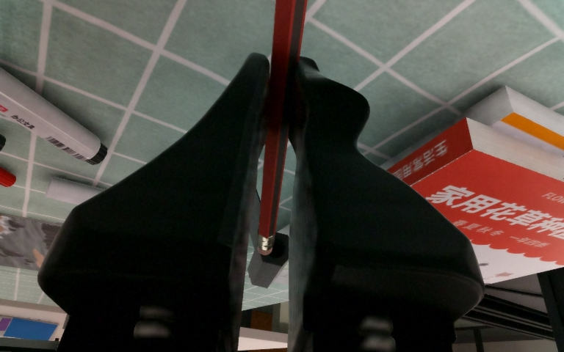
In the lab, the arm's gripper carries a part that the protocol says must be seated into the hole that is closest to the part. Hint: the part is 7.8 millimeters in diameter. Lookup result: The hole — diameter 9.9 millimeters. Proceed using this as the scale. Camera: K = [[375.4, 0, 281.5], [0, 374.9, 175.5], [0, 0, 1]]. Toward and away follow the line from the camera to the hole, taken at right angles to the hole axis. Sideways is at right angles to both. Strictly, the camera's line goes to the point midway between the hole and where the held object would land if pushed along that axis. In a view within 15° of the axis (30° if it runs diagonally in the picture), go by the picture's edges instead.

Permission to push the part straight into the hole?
Not yet. Tilt the part's rear end 9 deg right and 7 deg closer to the camera, pivoting on its leading end. Move the part 4 mm right and 5 mm farther from the camera. Then guide it straight in.
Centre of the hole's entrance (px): [275, 247]
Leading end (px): [264, 249]
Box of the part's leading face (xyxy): [257, 243, 271, 256]
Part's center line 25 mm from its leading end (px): [267, 221]
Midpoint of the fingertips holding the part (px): [281, 87]
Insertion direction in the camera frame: [-0.17, 0.47, 0.86]
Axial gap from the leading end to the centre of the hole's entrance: 6 mm
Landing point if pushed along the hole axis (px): [263, 253]
